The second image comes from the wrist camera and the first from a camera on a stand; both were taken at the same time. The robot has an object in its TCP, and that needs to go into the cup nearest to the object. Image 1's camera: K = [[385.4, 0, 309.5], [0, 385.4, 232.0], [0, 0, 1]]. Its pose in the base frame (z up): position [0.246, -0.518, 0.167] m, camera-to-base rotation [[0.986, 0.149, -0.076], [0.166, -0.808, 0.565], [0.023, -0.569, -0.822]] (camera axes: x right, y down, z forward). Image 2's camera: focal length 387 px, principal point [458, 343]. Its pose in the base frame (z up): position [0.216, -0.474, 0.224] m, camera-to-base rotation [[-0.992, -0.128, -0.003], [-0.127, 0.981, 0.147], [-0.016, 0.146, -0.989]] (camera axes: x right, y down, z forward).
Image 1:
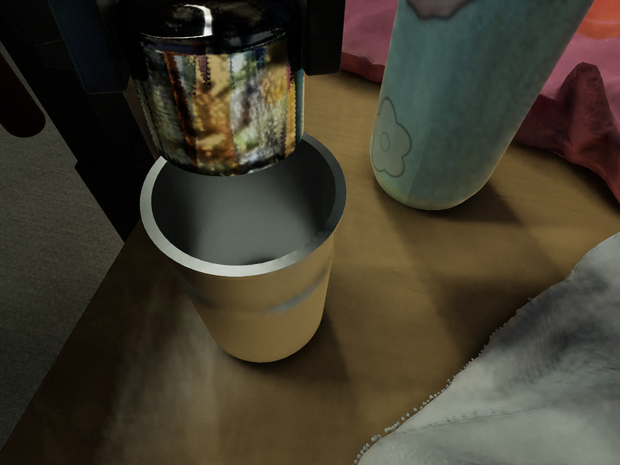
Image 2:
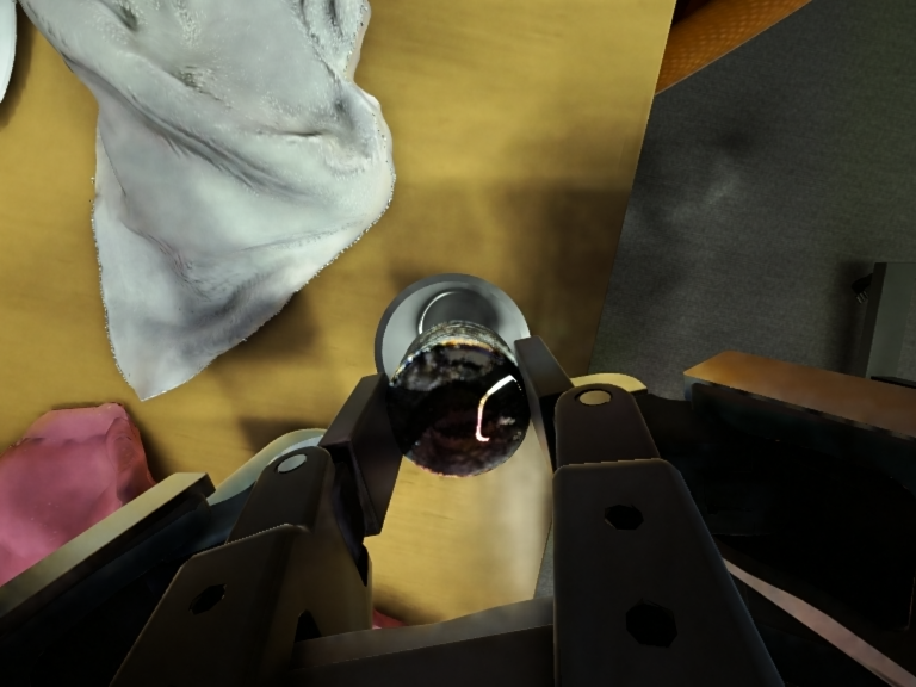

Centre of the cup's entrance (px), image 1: [245, 187]
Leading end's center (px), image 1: [230, 129]
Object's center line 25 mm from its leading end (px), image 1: [213, 26]
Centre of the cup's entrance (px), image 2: [452, 352]
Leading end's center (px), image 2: [458, 376]
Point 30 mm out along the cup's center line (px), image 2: [449, 370]
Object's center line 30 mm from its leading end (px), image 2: [458, 415]
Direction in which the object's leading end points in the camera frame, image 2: [0.00, -0.25, 0.97]
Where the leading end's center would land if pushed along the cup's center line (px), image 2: [459, 365]
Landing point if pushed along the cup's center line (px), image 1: [238, 175]

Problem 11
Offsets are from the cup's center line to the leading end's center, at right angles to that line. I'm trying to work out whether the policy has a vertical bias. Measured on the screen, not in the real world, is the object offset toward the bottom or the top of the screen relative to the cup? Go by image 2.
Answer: Bottom

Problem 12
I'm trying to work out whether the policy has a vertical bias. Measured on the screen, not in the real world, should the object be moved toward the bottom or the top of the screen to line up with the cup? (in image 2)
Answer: Top

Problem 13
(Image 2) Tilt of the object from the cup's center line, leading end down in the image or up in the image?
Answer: Up

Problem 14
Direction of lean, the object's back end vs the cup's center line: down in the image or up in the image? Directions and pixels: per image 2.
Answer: Down
